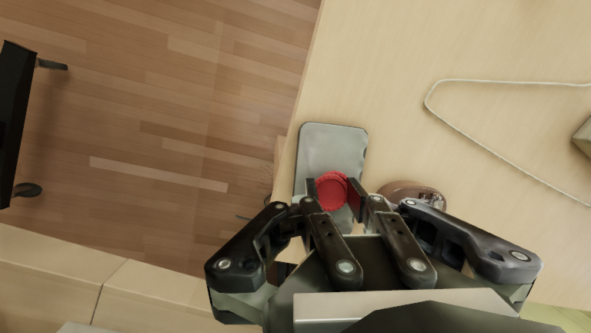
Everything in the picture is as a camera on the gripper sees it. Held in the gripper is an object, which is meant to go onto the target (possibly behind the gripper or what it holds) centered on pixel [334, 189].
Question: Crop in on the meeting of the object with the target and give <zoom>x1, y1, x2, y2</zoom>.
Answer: <zoom>280, 120, 380, 220</zoom>
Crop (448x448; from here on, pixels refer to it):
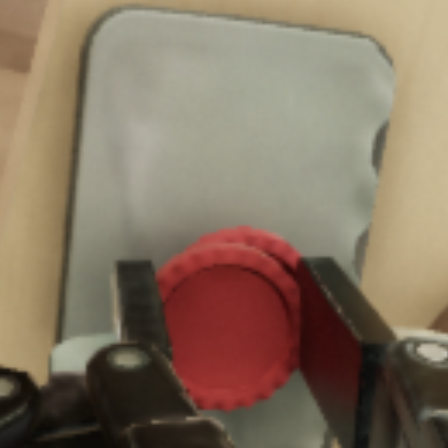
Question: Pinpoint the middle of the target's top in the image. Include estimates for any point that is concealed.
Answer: (244, 311)
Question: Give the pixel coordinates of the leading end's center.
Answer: (218, 321)
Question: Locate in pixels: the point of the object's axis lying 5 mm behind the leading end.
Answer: (223, 329)
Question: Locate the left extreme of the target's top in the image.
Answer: (165, 314)
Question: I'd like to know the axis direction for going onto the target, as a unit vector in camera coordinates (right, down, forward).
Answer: [-0.09, -0.25, 0.96]
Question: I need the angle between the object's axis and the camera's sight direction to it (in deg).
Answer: 20
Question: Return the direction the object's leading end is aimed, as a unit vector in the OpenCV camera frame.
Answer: [-0.01, -0.18, 0.98]
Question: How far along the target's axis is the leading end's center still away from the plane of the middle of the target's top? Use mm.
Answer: 5.5 mm
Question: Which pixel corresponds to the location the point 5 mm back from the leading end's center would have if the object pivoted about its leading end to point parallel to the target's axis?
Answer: (225, 331)
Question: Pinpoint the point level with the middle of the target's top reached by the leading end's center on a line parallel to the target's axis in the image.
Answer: (212, 311)
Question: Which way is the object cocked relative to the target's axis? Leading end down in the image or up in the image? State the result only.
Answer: down
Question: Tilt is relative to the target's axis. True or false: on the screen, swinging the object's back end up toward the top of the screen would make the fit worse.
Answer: True
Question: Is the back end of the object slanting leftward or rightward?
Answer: It slants leftward.
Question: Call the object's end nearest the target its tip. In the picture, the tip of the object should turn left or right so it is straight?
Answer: left
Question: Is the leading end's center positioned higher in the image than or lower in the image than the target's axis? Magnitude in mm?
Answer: 0.3 mm higher
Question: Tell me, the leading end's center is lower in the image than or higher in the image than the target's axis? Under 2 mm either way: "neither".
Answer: neither
